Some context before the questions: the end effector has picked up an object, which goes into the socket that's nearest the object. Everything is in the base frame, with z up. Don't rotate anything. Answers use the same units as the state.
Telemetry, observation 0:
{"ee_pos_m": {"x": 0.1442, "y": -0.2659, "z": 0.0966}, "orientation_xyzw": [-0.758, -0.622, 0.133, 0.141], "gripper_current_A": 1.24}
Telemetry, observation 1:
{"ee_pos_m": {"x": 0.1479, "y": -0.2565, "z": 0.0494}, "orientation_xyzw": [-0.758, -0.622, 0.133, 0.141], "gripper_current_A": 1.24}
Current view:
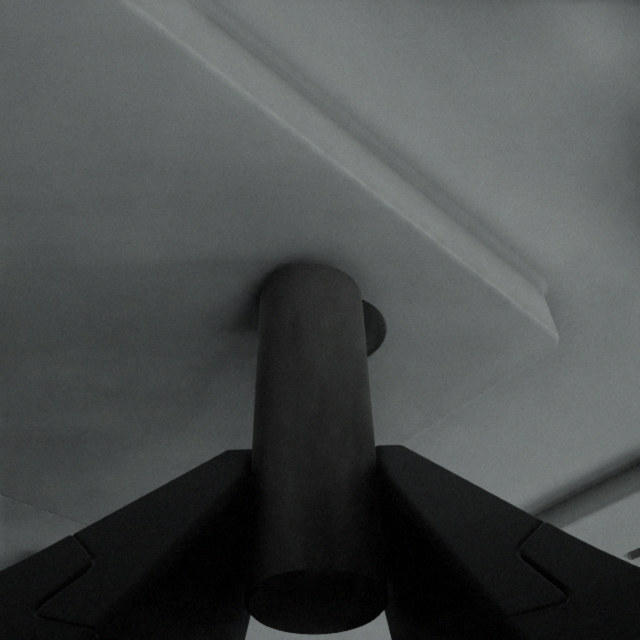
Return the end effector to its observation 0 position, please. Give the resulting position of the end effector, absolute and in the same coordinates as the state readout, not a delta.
{"x": 0.1442, "y": -0.2659, "z": 0.0966}

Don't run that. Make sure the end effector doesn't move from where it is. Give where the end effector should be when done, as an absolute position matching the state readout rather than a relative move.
{"x": 0.1479, "y": -0.2565, "z": 0.0494}

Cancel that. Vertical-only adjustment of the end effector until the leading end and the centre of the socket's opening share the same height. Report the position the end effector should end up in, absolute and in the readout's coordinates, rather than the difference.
{"x": 0.1479, "y": -0.2565, "z": 0.0478}
